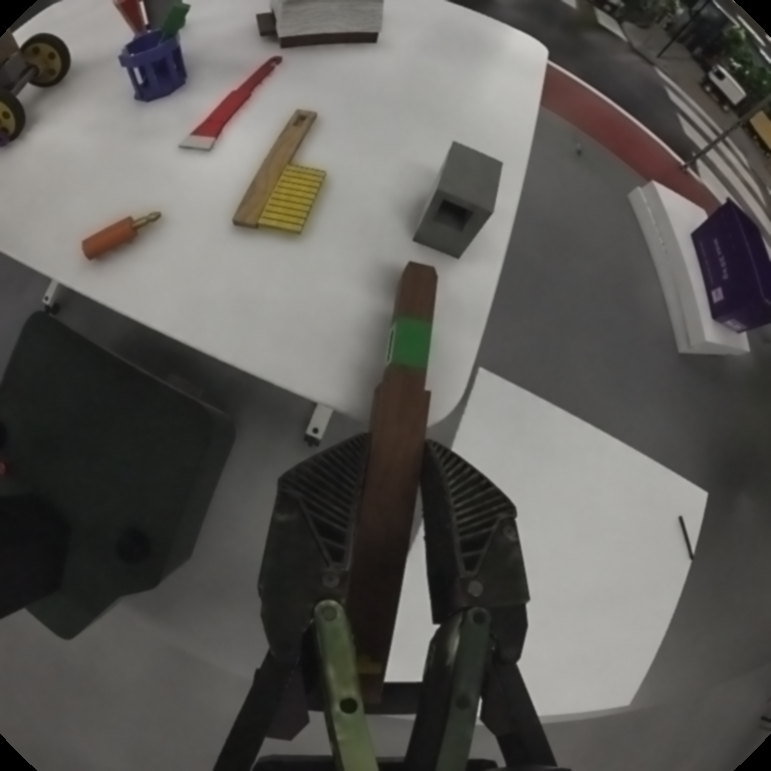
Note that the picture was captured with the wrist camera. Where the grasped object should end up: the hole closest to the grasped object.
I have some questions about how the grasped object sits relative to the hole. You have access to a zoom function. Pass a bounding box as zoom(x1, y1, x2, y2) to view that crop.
zoom(290, 170, 540, 420)
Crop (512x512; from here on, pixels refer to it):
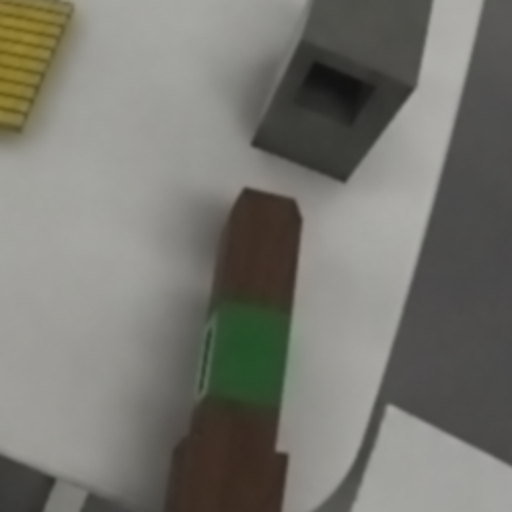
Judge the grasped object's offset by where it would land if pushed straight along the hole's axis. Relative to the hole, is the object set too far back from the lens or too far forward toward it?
Too far back from the lens, 8 mm.
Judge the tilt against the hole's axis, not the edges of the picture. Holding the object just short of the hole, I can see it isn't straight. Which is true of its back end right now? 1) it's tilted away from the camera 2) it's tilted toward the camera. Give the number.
1
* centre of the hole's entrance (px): (333, 95)
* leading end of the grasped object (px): (262, 206)
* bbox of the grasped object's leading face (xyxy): [229, 184, 298, 226]
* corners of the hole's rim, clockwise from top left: (314, 60), (376, 87), (350, 127), (291, 103)
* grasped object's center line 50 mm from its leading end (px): (235, 405)
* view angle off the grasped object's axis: 60 degrees
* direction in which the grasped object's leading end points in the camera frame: [0.15, -0.97, 0.20]
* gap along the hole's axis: 34 mm
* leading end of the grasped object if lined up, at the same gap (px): (302, 200)
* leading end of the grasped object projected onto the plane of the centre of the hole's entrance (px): (295, 103)
